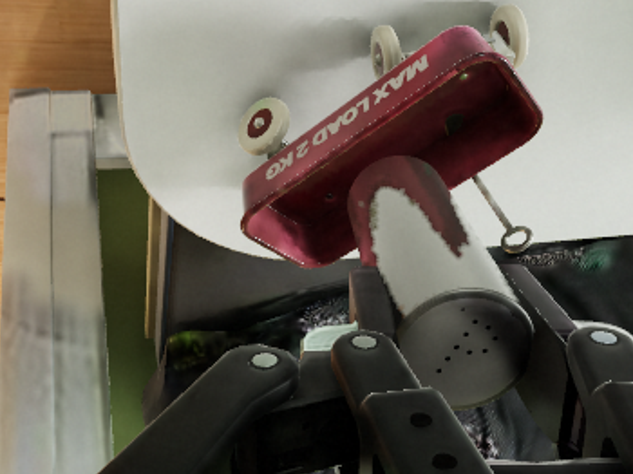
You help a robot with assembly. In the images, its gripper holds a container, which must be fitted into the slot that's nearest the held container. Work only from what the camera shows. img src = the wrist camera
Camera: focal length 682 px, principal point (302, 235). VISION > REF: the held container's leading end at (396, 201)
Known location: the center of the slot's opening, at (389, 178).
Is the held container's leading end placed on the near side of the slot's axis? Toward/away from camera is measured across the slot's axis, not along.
Yes

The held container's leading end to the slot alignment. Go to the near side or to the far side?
Far side
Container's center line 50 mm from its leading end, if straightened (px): (451, 339)

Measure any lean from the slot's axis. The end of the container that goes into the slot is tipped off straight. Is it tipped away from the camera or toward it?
away

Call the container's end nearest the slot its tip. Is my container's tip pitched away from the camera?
Yes.
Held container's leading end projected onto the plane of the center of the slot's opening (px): (385, 175)
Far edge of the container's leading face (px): (412, 241)
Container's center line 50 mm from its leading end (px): (430, 279)
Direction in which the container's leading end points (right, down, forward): [-0.05, -0.44, 0.90]
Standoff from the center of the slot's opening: 11.5 mm
